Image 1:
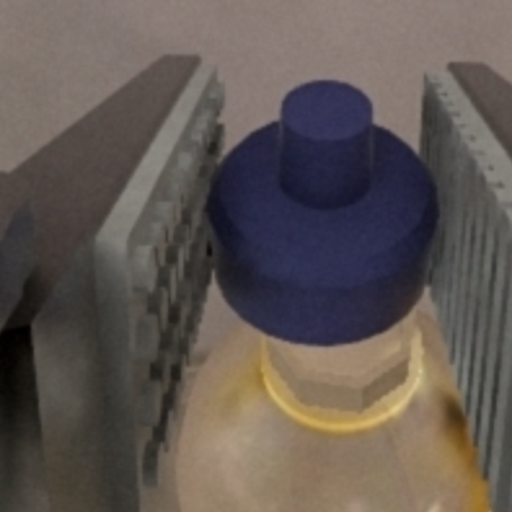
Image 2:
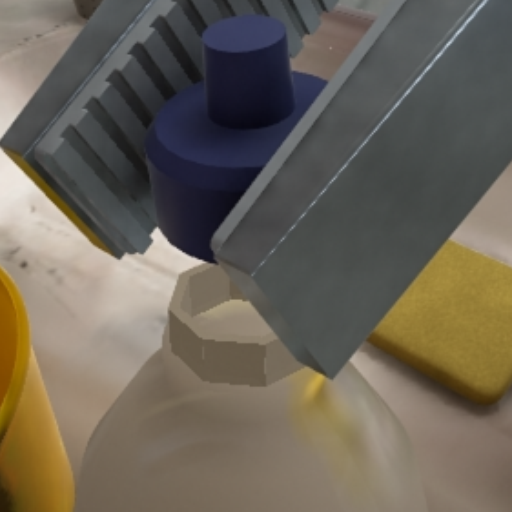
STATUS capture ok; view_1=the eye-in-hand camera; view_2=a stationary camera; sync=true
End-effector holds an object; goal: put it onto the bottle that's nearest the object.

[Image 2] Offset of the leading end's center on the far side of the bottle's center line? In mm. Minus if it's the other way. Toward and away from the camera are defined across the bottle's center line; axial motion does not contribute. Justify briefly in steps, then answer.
Image 2: leading end at x=260, y=202, bottle at x=244, y=295
Image 1: leading end at x=322, y=254, bottle at x=342, y=319
Let g be the gap along the axis, d the offset away from image 2's camera, and s the offset to the right in image 2
s ≈ 2.2 mm
In image 2 it looks 10.9 mm out along the axis: 0.8 g + 0.61 d - 0.01 s = 10.9
In image 1 it looks 7.2 mm out along the axis: 0.52 g - 0.59 d - 0.62 s = 7.2
Solving: g = 14.8 mm, d = -1.5 mm
=> -1.5
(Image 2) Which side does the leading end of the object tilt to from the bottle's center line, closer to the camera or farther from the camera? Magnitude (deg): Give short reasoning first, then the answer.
If it were straight, the object would be seen about 58° from end-on
It's seen about 56° from end-on
Its rear end leans 58 - 56 = 2° closer to the camera, so its leading end points farther from the camera
=> Farther, 2°
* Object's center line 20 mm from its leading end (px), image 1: x=326, y=124
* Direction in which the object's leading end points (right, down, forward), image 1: [-0.04, 0.70, 0.71]
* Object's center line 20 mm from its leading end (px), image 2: x=245, y=49
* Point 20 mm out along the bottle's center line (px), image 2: x=241, y=159
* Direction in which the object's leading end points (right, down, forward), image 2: [0.11, 0.80, 0.58]
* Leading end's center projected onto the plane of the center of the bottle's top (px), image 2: x=262, y=302
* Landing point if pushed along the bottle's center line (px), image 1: x=322, y=322
